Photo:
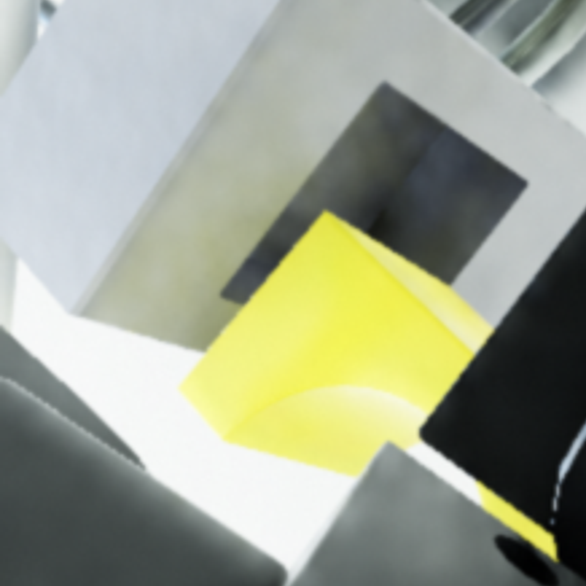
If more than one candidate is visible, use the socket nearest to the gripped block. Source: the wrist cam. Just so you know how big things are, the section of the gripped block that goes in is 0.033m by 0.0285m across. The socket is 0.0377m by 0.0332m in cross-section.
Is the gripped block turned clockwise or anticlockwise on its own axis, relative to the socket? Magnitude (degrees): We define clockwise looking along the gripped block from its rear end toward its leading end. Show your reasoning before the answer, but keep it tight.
Across its leading end, its midline runs from (258, 415) to (390, 249)
Matched to the socket, that would run from (263, 416) to (386, 247)
So it's rolled about 4° clockwise
Answer: 4° clockwise
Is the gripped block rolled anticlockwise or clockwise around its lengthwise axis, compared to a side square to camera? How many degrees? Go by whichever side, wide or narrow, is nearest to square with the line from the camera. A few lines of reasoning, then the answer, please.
Across its leading end, its midline runs from (258, 415) to (390, 249)
Square to the camera, that would run from (243, 407) to (401, 260)
So it's rolled about 13° anticlockwise
Answer: 13° anticlockwise
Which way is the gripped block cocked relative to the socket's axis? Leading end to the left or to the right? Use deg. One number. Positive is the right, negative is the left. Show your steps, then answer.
Leading end at (323, 333)
30 mm back along its center line: (466, 480)
If it were straight, that would be at (464, 479)
The difference has a component of 1.2 px to the right
At about 8.01 px/mm, that's 1.2 / 8.01 = 0.1 mm
Its rear end leans asin(0.1 / 30) = 0° that way
Answer: 0
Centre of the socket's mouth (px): (386, 234)
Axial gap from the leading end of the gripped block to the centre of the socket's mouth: 4.9 mm
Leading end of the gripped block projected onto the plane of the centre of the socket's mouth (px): (301, 311)
